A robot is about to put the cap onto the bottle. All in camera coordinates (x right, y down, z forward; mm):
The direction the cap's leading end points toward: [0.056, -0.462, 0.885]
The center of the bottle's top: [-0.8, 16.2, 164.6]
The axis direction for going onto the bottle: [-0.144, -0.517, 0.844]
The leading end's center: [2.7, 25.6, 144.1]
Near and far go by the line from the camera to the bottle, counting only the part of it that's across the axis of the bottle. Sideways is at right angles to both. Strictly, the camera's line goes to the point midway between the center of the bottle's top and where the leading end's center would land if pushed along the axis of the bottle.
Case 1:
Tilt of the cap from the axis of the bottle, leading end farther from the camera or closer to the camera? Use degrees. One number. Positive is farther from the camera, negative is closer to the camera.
6
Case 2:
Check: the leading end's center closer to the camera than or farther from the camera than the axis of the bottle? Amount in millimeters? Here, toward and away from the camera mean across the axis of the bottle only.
closer, 3 mm
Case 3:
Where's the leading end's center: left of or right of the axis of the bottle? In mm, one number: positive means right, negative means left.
1
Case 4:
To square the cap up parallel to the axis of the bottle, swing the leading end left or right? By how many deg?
left, 11 degrees
